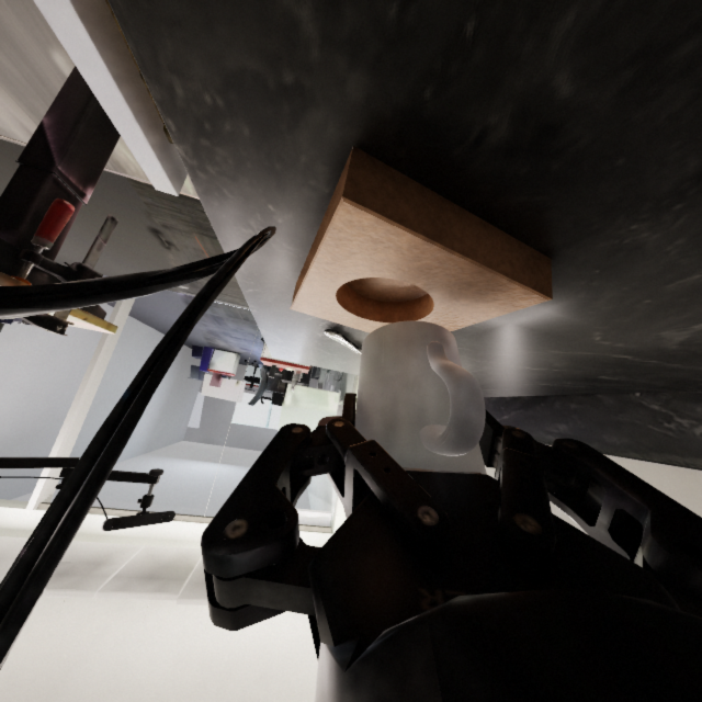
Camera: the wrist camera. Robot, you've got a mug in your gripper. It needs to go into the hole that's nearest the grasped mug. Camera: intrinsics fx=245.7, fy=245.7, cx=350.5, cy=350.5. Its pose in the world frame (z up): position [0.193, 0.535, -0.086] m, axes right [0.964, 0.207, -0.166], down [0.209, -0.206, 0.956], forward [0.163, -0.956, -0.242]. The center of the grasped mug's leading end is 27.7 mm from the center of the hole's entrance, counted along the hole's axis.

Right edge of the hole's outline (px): (433, 309)
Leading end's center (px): (407, 345)
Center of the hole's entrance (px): (383, 304)
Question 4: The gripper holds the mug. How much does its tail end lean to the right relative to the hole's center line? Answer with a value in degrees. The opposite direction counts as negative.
7
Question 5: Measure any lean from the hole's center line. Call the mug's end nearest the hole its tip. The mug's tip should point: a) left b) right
b
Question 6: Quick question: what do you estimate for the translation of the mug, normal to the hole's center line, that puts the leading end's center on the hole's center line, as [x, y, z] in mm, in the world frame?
[-21.1, -2.1, 0.0]
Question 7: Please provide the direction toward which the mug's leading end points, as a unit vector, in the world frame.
[-0.04, -0.27, -0.96]
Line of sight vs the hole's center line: 64°
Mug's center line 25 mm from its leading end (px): (408, 378)
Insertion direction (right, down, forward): [0.17, -0.96, 0.24]
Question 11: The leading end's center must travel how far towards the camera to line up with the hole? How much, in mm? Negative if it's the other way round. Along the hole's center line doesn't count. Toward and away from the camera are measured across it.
5.0
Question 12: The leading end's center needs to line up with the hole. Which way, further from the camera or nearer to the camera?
Nearer
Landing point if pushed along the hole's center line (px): (411, 310)
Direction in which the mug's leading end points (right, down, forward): [0.06, -0.87, 0.48]
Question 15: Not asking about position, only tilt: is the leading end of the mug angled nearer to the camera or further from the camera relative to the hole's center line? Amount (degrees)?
Further, 14°
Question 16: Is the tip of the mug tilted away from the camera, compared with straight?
Yes
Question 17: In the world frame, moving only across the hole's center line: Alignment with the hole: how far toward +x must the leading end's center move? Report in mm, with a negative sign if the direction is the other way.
-21.1
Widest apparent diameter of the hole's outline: 99 px
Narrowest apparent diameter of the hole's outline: 44 px
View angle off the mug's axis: 60°
